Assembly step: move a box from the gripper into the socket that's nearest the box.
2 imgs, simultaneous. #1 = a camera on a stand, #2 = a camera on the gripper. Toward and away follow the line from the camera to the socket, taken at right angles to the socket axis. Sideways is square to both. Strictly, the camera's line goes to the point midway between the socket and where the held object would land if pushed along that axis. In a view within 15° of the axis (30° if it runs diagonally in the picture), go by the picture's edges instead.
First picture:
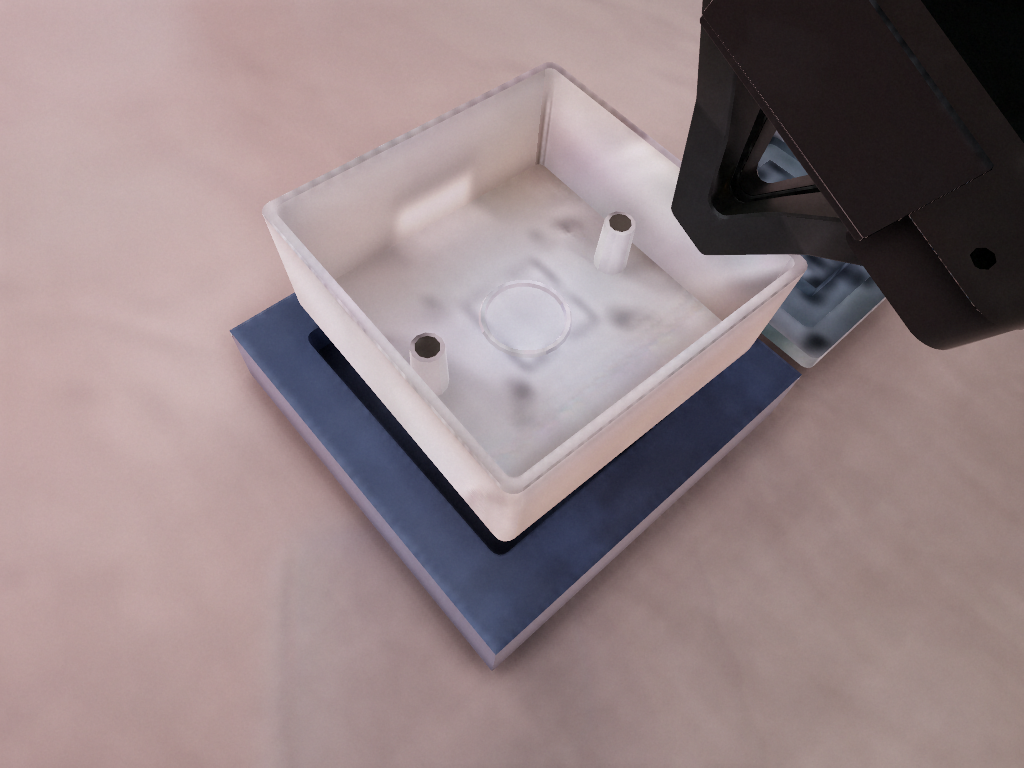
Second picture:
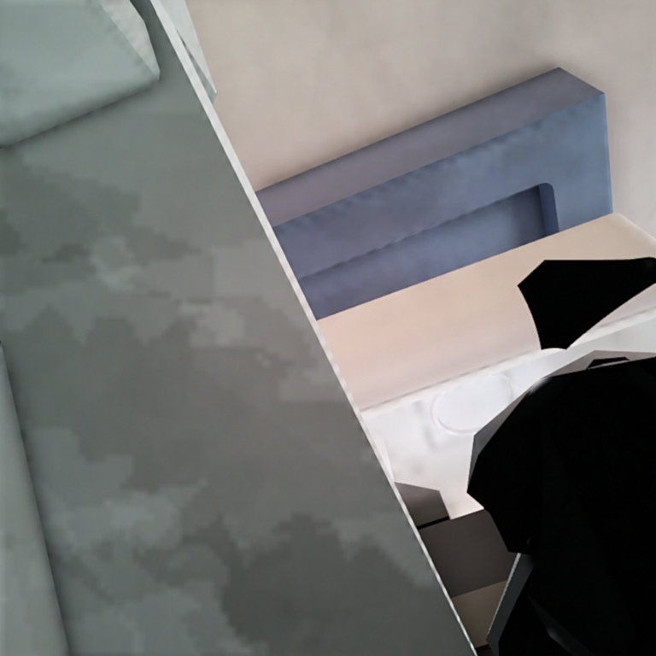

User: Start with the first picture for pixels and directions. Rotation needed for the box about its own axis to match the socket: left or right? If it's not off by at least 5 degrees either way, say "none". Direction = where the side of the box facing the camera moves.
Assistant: none
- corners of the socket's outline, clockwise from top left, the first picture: (303, 336), (524, 200), (720, 371), (498, 559)
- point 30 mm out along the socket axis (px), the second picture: (463, 425)
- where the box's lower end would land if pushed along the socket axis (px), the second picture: (440, 334)
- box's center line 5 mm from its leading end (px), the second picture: (477, 411)
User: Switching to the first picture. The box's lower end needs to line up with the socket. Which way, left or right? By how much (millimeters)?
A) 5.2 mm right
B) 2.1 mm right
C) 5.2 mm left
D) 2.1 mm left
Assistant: D
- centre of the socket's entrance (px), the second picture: (432, 355)
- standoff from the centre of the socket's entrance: 28.1 mm
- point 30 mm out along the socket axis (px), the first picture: (520, 291)
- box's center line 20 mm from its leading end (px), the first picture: (530, 273)
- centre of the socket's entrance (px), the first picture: (513, 353)
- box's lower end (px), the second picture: (471, 397)
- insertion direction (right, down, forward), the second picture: [-0.14, -0.59, 0.79]
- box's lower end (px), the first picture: (524, 322)
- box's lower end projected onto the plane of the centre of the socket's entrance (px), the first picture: (517, 377)
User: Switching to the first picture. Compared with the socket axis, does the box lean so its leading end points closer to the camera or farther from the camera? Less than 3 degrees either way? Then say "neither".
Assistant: neither
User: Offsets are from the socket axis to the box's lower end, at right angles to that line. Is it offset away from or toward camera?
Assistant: Toward
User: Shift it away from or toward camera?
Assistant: Away
